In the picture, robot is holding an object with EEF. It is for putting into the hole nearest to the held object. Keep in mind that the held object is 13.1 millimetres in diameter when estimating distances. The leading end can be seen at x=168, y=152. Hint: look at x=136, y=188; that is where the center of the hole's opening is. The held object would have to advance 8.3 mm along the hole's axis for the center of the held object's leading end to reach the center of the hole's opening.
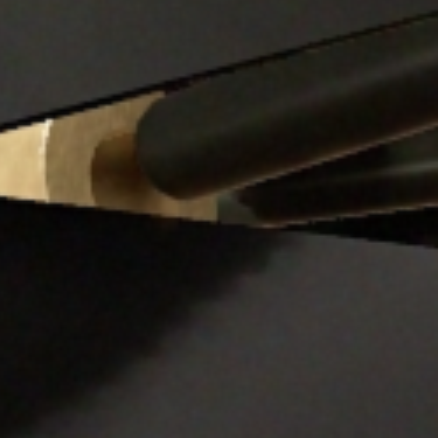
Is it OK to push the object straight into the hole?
Not yet. Shift the object 3.0 mm toward the bottom of the picture and 1.8 mm further from the camera. Then guide it straight in.
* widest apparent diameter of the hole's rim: 125 px
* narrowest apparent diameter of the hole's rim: 84 px
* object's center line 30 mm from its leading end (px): x=363, y=85
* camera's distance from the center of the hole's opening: 19.1 cm
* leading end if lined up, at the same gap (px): x=185, y=173
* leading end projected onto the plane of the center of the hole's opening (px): x=119, y=168
